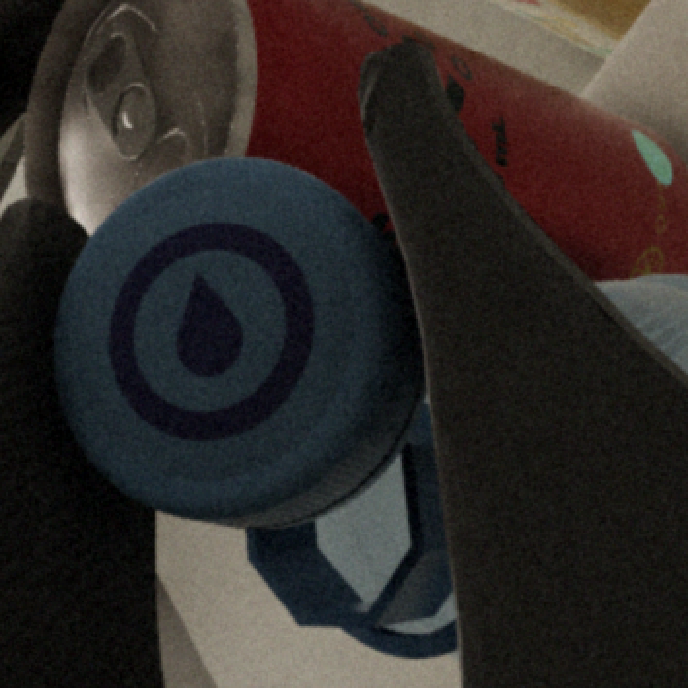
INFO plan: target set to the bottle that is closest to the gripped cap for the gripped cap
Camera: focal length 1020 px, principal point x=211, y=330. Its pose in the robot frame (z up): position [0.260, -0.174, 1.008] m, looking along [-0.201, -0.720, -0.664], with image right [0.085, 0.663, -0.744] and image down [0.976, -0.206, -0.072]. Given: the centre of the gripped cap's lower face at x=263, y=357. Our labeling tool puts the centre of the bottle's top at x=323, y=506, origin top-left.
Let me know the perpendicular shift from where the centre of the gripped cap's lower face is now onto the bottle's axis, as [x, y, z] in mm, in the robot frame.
[13.8, -5.3, 0.0]
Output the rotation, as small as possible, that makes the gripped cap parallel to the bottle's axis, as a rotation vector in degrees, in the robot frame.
[26, 3, 0]
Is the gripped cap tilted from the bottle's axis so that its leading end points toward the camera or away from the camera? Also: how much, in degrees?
Away, 25 degrees
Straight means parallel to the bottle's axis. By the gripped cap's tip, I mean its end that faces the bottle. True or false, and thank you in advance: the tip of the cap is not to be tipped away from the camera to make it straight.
True
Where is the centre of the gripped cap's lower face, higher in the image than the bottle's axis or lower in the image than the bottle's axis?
Higher
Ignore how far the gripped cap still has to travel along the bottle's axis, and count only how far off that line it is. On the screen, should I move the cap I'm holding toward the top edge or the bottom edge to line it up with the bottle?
bottom
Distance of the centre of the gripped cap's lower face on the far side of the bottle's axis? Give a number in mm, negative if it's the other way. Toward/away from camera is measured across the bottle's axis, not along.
-3.4
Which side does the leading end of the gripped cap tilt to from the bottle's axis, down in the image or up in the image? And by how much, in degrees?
Down, 6 degrees
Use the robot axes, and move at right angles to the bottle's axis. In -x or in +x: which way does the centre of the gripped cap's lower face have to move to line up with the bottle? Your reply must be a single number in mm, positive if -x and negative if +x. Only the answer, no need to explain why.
-13.8
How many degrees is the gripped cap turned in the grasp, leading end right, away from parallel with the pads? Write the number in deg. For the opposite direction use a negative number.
0
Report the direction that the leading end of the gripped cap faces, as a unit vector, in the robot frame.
[0.04, -0.43, -0.90]
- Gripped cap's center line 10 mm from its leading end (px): x=222, y=337
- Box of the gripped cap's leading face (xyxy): [115, 196, 430, 528]
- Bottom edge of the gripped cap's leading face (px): x=257, y=528
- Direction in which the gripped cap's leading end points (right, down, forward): [0.39, 0.20, 0.90]
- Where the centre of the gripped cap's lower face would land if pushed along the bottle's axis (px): x=347, y=364
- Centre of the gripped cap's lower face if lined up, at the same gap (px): x=237, y=512
